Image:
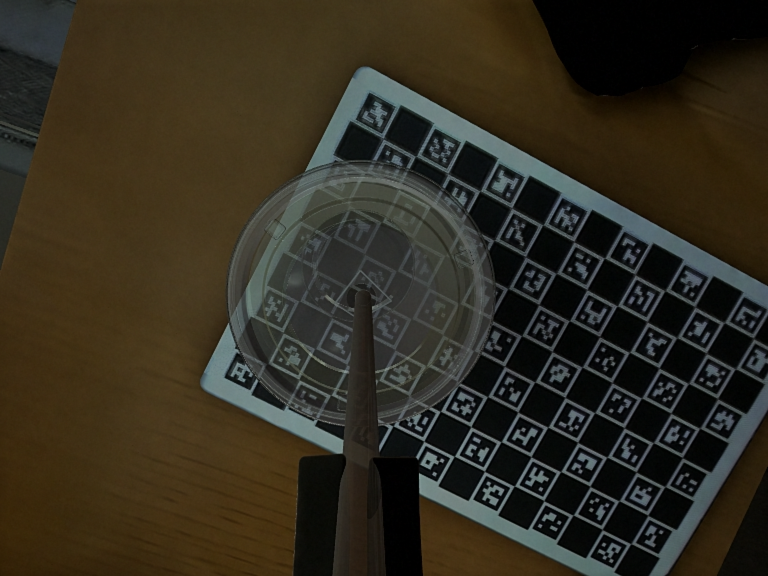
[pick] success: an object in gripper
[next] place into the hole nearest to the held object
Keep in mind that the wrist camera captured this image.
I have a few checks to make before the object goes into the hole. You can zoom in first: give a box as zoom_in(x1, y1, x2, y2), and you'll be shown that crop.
zoom_in(310, 240, 410, 340)
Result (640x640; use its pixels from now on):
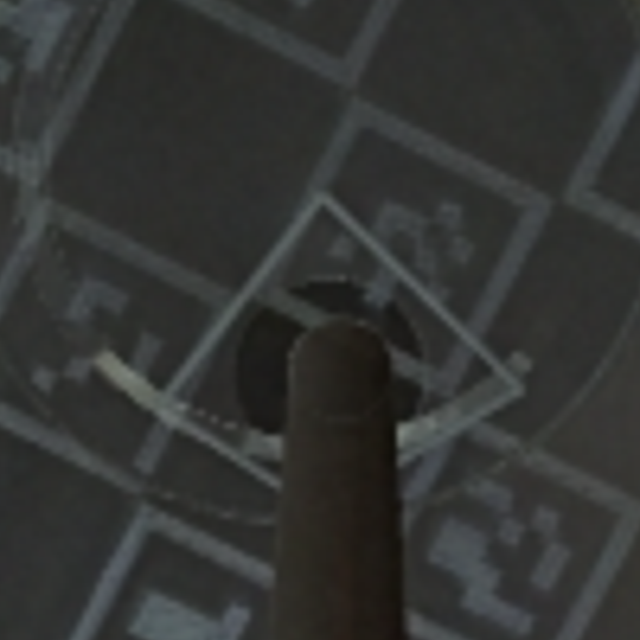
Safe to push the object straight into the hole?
Yes. It's lined up and straight, so slide it straight in.
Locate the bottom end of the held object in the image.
(341, 369)
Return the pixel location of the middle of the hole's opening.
(347, 356)
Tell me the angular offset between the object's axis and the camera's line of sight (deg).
10
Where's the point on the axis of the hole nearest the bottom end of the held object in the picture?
(346, 377)
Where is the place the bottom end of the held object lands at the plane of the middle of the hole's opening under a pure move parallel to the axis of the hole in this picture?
(342, 349)
